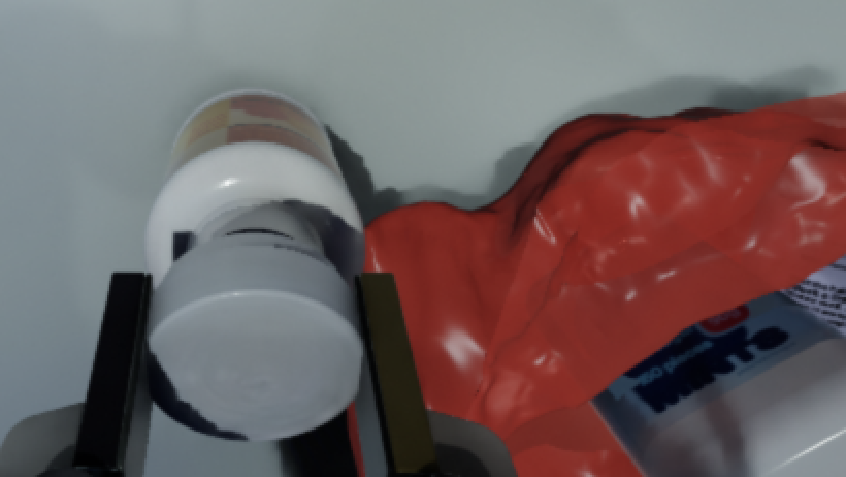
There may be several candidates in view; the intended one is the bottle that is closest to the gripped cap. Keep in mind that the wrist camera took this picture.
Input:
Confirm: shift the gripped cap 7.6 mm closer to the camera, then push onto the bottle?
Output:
No. That move goes the wrong way. Swing the gripped cap's rear end 18.8° closer to the camera, pivoting on its leading end. Shift the gripped cap 7.6 mm farther from the camera. Then push it straight on.
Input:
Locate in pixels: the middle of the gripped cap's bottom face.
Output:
(251, 303)
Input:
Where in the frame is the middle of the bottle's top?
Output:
(255, 297)
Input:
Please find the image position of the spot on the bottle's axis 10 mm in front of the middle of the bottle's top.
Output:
(256, 321)
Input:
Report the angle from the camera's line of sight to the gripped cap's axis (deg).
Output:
48.1
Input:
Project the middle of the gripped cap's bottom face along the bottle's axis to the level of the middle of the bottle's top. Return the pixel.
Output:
(251, 264)
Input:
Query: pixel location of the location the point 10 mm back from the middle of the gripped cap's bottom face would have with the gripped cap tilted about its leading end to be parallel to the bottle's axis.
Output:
(252, 332)
